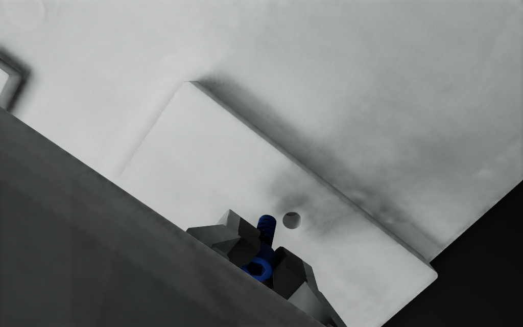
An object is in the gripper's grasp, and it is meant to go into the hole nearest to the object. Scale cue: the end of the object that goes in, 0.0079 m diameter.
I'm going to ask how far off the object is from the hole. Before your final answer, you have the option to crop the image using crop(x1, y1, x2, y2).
crop(210, 190, 320, 300)
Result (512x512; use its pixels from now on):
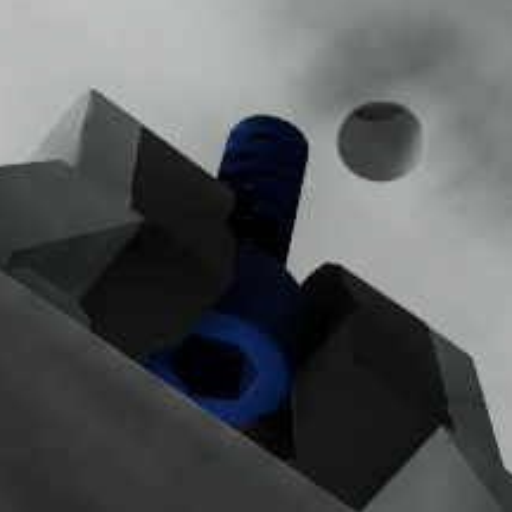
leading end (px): (268, 144)
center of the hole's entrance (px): (381, 142)
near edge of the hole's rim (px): (381, 102)
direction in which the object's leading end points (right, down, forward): [0.17, -0.46, 0.87]
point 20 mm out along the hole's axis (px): (394, 249)
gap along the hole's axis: 7.9 mm
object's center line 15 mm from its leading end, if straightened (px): (264, 227)
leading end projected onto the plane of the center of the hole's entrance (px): (270, 107)
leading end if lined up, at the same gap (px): (386, 181)
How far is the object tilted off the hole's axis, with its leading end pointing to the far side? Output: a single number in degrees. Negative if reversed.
-10.9
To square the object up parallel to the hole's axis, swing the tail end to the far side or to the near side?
near side
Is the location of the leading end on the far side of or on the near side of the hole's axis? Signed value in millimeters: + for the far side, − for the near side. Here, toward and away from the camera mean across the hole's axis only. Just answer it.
-4.2
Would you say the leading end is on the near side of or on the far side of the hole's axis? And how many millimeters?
4.2 mm to the near side
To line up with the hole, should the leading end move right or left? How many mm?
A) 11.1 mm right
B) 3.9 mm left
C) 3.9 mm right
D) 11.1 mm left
A
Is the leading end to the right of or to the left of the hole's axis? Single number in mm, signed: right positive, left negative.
-11.1
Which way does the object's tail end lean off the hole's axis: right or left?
left
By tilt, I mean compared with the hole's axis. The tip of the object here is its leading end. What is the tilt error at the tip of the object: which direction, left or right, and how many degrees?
Right, 8.2°
